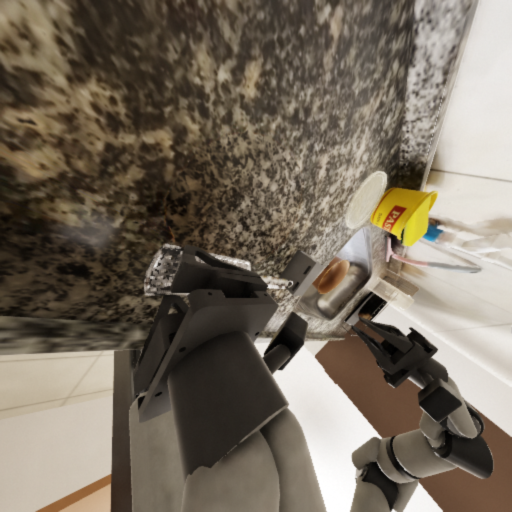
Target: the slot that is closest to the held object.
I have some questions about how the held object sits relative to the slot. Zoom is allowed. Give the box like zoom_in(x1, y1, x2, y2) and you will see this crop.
zoom_in(240, 240, 340, 340)
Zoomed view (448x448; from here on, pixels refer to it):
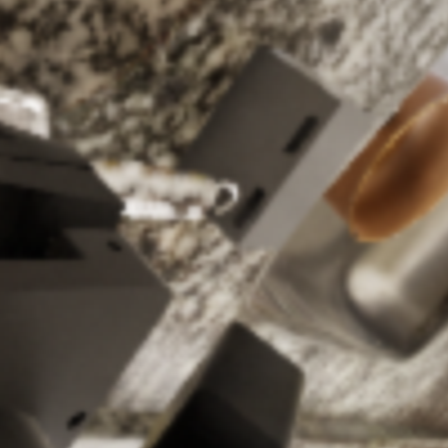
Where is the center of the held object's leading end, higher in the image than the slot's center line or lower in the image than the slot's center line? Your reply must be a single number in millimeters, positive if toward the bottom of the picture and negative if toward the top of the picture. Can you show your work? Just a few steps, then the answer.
Leading end at [234, 200], slot at [248, 208]
Gap along the axis ≈ 13.4 mm
Pushed straight in, it lands at [250, 202]
Its miss has a component of 5.6 px toward the top of the picture
Scale that way ≈ 2.26 px/mm
Offset = 5.6 / 2.26 = 2.5 mm
=> -2.5
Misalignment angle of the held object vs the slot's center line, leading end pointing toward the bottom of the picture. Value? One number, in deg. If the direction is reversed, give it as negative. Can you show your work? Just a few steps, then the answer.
Leading end at [234, 200]
50 mm back along its center line: [162, 192]
If it were straight, that would be at [167, 190]
The difference has a component of 2.9 px toward the bottom of the picture
At about 2.59 px/mm, that's 2.9 / 2.59 = 1.1 mm
Its rear end leans asin(1.1 / 50) = 1° that way, so its leading end points toward the top of the picture
=> -1
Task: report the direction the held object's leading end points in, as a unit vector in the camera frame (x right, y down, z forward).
[0.71, 0.18, 0.68]
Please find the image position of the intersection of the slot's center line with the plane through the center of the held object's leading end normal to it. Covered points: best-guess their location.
[233, 205]
